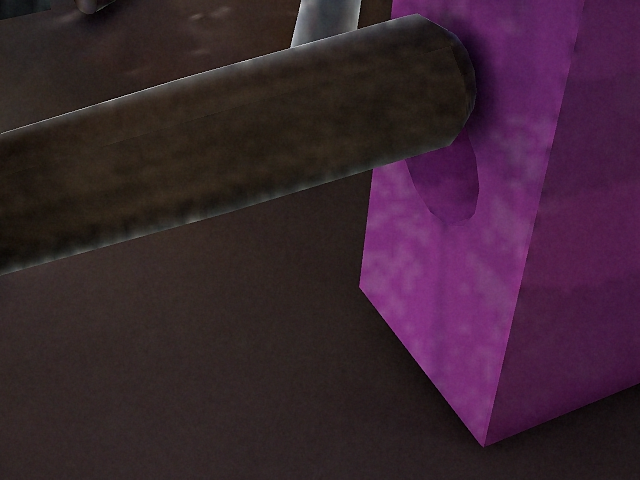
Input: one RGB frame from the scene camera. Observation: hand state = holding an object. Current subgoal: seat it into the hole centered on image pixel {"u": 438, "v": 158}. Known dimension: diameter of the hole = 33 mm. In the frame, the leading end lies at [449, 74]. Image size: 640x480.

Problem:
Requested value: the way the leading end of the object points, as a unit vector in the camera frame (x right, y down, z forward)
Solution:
[0.87, -0.29, 0.40]
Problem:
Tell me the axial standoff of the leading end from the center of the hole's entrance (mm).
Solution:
4
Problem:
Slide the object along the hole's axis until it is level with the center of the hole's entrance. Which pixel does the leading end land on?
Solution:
[464, 70]
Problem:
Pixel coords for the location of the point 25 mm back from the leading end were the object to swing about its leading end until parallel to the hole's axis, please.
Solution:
[347, 103]
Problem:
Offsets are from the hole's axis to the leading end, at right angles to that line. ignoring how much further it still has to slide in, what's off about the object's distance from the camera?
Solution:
it's too close
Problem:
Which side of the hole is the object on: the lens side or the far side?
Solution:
the lens side
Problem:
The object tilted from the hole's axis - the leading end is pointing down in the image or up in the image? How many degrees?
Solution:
0 degrees
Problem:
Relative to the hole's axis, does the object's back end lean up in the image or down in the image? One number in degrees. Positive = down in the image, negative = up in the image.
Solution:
0
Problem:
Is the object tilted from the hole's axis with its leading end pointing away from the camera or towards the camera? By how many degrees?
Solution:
1 degree away
